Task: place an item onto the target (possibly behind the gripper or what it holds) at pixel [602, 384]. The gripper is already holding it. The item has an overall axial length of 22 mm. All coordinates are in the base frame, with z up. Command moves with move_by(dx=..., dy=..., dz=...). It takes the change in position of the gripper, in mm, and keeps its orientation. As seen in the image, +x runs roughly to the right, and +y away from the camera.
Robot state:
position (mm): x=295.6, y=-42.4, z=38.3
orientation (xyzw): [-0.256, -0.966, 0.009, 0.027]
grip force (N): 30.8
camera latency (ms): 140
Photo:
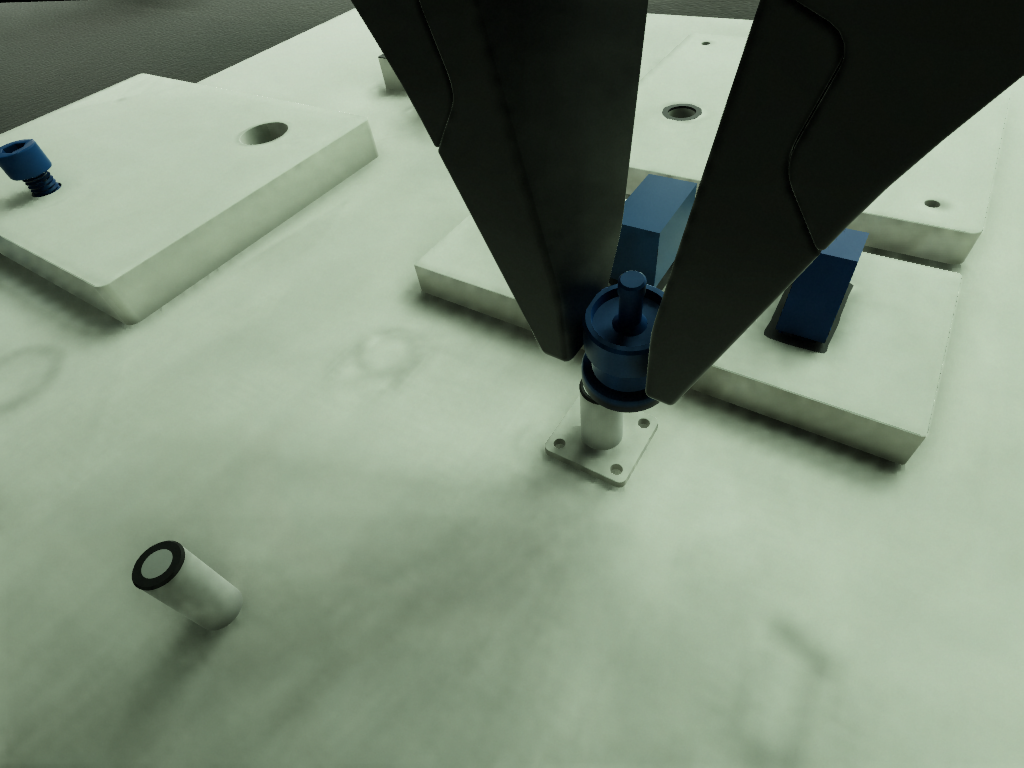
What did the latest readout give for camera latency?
140 ms
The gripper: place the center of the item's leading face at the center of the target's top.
move_by(dx=-3.4, dy=5.6, dz=-8.6)
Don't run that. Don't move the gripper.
move_by(dx=0.0, dy=0.0, dz=0.0)
